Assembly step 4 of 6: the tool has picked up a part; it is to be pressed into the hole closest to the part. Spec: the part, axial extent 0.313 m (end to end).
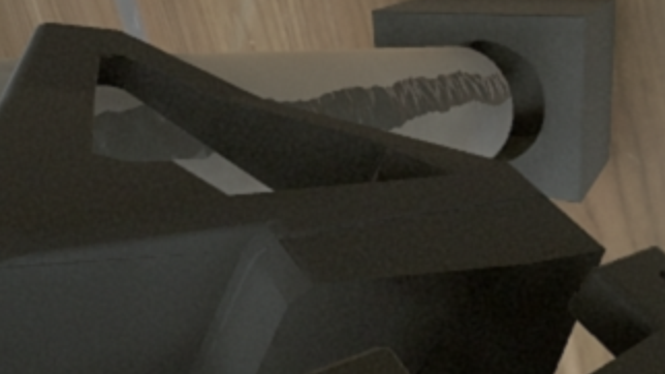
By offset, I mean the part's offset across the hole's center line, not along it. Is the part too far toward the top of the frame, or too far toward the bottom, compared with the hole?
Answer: Too far toward the bottom
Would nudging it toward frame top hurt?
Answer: No
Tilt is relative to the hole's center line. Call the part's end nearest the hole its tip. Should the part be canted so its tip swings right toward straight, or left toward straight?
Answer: Left
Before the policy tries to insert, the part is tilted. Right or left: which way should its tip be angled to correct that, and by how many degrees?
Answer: Left, 4 degrees
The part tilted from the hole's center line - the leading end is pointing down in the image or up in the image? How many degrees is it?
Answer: down, 10 degrees
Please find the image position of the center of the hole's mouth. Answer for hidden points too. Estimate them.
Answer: [481, 103]
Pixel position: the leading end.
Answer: [456, 108]
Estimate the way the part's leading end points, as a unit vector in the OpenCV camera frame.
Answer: [0.55, -0.09, 0.83]
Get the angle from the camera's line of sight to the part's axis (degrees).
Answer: 29 degrees
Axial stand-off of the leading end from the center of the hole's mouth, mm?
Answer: 4.7 mm
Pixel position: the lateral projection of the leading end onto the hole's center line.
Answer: [476, 107]
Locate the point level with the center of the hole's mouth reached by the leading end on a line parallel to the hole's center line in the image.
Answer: [461, 105]
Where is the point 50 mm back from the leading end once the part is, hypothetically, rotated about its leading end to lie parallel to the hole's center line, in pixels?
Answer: [385, 154]
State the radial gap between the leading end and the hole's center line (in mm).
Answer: 8.3 mm
